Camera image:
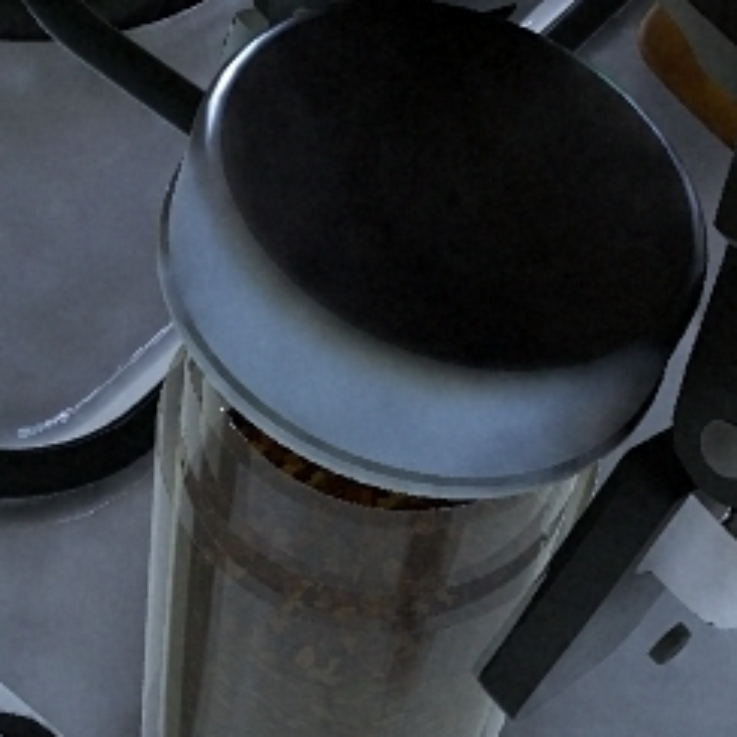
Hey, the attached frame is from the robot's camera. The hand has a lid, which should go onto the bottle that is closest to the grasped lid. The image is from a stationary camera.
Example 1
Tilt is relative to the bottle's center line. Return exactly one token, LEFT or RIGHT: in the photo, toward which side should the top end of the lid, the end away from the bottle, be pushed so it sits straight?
LEFT
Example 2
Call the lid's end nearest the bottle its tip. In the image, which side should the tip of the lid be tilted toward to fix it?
Right
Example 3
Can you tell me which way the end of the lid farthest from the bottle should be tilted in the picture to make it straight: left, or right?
Left
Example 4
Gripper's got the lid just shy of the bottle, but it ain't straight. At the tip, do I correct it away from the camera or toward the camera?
Away
